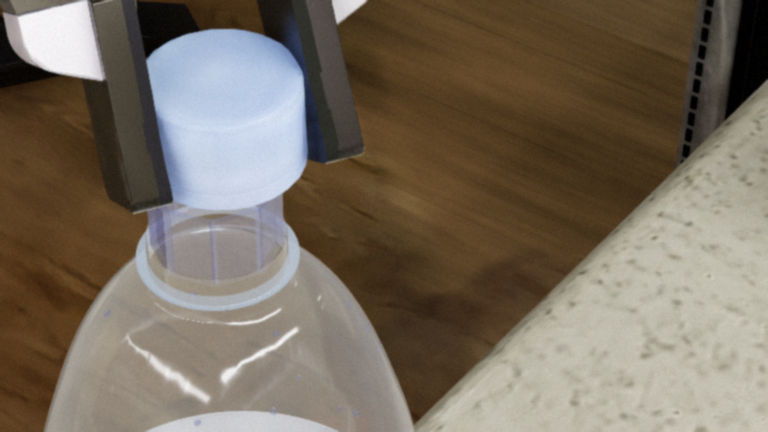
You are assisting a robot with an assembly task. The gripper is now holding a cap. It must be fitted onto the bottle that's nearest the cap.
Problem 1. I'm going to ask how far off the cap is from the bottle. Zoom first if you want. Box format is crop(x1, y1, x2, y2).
crop(100, 0, 400, 300)
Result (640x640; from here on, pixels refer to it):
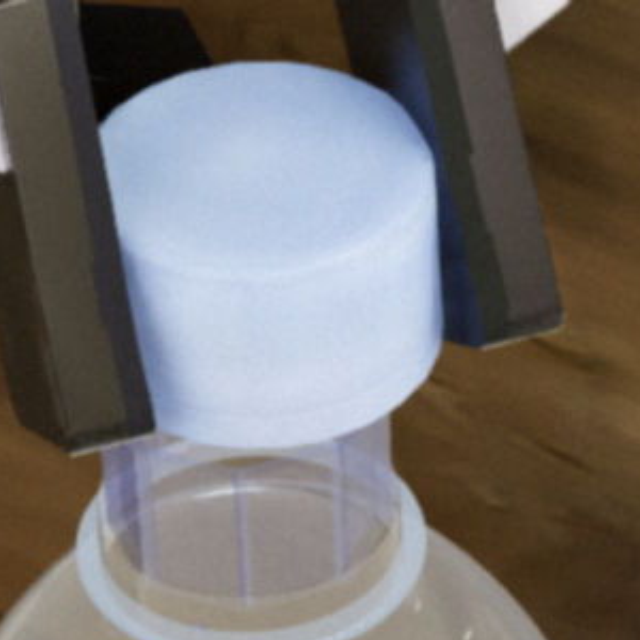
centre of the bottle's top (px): (242, 386)
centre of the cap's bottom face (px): (266, 334)
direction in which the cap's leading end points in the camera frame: [0.00, 0.75, 0.66]
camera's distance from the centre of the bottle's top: 36.4 cm
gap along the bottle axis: 3.9 mm
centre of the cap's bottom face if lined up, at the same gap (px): (240, 350)
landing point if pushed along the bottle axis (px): (268, 370)
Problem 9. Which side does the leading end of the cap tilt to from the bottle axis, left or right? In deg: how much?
0°
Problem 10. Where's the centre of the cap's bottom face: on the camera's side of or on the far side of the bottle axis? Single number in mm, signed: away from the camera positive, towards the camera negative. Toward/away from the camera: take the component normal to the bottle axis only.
2.1
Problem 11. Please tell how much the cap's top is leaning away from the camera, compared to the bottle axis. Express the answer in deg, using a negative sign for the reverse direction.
-2
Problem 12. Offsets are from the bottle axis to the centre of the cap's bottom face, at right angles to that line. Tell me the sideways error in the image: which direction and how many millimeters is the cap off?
Right, 2.3 mm
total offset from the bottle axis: 3.1 mm
